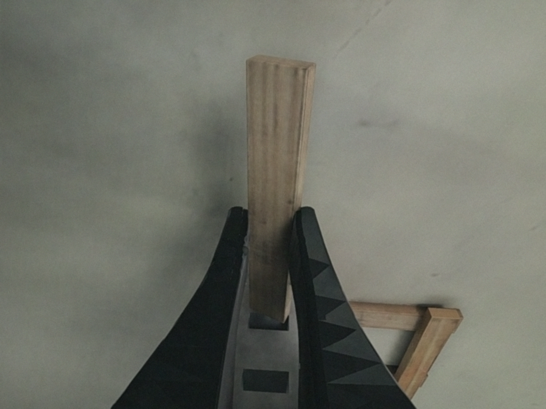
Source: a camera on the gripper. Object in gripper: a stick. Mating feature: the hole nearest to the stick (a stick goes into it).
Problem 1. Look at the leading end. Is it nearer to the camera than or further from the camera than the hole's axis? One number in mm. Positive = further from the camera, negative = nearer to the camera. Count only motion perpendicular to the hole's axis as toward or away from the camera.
1.6

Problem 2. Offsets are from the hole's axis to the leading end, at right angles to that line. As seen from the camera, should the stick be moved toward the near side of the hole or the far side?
near

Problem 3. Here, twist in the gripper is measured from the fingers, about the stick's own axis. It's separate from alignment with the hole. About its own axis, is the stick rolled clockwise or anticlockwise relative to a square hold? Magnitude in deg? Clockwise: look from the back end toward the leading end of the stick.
Clockwise, 25 deg

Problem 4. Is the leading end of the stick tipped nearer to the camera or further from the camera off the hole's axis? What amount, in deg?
Further, 1 deg

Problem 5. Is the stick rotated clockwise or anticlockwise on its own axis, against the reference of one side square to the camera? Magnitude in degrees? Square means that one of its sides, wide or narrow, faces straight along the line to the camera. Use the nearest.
Clockwise, 24 deg

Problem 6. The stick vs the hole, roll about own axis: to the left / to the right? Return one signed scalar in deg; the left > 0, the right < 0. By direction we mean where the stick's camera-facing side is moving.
23

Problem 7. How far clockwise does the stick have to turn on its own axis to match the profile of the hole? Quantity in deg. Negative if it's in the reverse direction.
-23

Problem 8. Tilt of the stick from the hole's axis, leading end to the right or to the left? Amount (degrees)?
Right, 1 deg
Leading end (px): (269, 310)
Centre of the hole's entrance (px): (268, 321)
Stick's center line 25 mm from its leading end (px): (271, 273)
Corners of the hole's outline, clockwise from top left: (249, 312), (289, 314), (289, 331), (247, 328)
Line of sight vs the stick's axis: 35 deg

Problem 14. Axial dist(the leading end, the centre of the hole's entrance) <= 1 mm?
No
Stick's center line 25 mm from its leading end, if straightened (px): (271, 272)
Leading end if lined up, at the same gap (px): (269, 313)
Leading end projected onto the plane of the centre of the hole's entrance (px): (269, 318)
